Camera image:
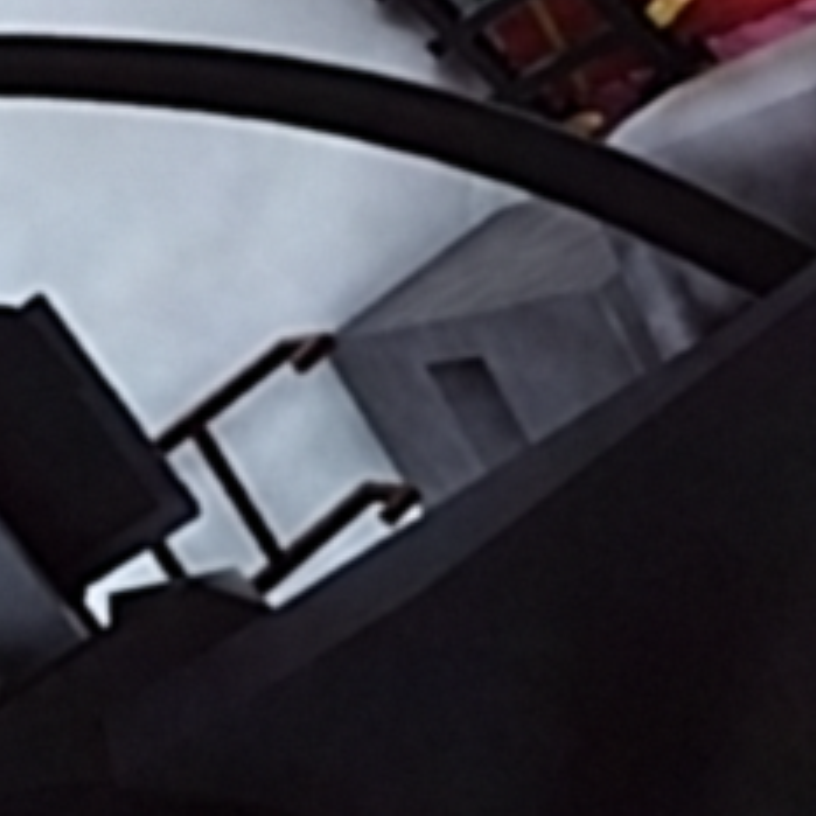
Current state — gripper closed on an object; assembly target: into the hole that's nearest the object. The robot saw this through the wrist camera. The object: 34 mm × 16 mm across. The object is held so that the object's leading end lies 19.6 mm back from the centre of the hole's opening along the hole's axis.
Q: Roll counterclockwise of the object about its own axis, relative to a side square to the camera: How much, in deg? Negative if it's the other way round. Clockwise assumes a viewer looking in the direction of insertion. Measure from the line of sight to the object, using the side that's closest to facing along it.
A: -21

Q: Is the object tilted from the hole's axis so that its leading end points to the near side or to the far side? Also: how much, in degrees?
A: far side, 4°

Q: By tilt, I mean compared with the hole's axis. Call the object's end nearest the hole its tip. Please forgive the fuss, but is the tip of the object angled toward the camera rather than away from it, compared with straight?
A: No

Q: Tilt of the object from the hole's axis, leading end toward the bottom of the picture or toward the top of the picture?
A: up

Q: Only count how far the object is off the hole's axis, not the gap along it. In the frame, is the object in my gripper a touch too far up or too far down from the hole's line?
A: up

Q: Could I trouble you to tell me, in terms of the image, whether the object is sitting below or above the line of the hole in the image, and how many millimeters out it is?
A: Above, 20.0 mm
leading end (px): (352, 416)
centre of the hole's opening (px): (501, 446)
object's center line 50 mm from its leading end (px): (134, 596)
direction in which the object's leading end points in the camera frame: [0.75, -0.61, 0.26]
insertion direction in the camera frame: [0.78, -0.59, 0.19]
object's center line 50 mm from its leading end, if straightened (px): (124, 591)
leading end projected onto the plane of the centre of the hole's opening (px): (436, 352)
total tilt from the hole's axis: 5°
